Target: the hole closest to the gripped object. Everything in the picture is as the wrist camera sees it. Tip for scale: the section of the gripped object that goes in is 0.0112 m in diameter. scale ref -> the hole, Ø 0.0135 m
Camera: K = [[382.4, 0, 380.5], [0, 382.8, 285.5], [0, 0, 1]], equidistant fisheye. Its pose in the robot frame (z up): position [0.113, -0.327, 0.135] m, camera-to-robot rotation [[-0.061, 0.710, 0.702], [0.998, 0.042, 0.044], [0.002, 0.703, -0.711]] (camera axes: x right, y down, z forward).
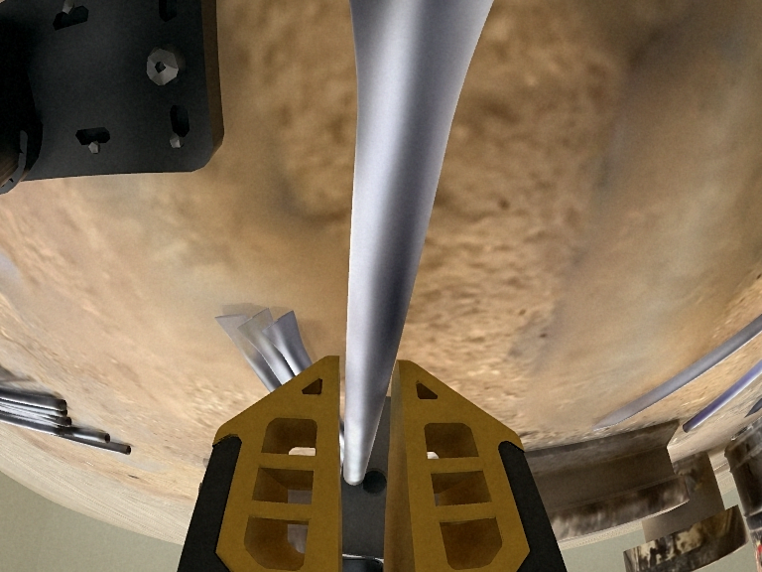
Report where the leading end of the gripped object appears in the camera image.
(354, 475)
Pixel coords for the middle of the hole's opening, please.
(373, 482)
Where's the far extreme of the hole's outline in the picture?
(370, 471)
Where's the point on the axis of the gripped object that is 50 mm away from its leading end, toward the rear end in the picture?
(357, 452)
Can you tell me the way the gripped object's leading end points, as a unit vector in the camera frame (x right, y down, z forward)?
[-0.09, 0.64, 0.76]
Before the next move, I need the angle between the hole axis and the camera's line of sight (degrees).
16 deg
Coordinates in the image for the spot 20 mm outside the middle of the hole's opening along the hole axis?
(371, 471)
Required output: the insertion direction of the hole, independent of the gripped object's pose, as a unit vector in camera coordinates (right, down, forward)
[0.05, 0.71, 0.70]
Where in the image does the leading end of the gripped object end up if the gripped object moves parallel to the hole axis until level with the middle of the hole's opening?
(354, 475)
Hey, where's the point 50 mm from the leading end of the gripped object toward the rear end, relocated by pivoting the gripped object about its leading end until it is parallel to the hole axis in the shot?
(341, 441)
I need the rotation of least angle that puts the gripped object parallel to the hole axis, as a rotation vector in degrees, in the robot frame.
[1, -5, 8]
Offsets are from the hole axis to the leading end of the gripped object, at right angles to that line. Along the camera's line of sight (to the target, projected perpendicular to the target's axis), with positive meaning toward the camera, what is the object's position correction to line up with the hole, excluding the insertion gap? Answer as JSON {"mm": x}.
{"mm": 6.8}
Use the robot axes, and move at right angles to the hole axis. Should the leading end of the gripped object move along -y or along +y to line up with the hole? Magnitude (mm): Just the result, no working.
+y, 10.6 mm
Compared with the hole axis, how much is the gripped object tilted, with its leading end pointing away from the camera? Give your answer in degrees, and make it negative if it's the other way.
7
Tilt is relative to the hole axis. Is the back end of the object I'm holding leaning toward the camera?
Yes.
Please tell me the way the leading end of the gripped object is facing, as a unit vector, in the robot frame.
[1.00, -0.03, -0.09]
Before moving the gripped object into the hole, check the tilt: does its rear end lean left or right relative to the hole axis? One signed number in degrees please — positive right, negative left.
6
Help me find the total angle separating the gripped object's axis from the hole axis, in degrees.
10 deg
